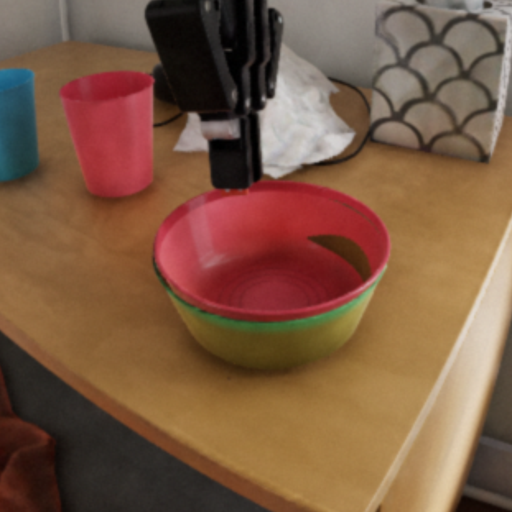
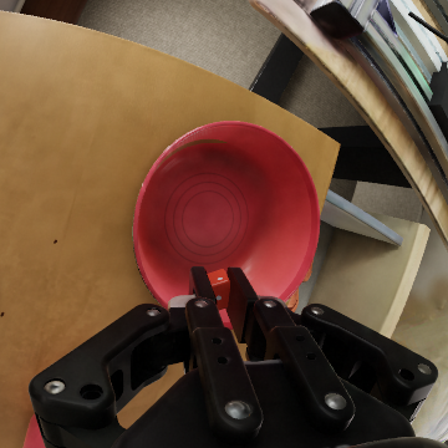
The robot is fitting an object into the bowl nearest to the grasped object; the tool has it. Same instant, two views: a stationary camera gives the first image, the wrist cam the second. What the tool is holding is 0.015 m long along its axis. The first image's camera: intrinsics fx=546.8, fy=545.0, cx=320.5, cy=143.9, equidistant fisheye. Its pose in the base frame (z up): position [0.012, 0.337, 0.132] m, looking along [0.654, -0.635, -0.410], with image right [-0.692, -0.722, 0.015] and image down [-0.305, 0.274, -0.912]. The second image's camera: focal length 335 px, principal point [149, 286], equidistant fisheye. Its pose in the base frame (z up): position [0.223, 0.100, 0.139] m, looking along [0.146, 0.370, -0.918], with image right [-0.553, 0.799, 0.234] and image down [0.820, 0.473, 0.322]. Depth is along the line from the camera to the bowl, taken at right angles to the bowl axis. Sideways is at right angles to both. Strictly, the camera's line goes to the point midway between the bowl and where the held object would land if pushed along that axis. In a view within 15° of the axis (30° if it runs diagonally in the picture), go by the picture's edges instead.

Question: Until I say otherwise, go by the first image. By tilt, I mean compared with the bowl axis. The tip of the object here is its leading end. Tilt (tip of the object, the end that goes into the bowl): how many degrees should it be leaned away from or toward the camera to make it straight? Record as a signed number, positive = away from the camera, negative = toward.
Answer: 16°
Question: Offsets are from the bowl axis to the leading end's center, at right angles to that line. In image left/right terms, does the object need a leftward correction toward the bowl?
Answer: No
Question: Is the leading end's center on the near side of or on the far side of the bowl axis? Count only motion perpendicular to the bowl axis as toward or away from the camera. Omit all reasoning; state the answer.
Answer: Far side
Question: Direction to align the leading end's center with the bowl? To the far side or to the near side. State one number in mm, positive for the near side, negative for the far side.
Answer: +27.2
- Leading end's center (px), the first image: [234, 193]
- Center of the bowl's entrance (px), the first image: [271, 236]
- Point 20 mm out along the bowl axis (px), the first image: [270, 202]
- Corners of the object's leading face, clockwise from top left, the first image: [220, 191], [247, 189], [248, 195], [220, 197]
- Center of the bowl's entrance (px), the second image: [240, 230]
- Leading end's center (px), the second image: [213, 284]
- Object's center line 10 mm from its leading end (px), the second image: [217, 293]
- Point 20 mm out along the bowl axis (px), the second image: [258, 237]
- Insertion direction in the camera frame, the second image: [-0.23, -0.32, 0.92]
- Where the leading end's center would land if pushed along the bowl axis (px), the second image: [205, 278]
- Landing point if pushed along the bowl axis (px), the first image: [235, 210]
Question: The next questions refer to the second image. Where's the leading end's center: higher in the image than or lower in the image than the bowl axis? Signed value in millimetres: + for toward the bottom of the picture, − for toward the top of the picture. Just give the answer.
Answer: +32.5
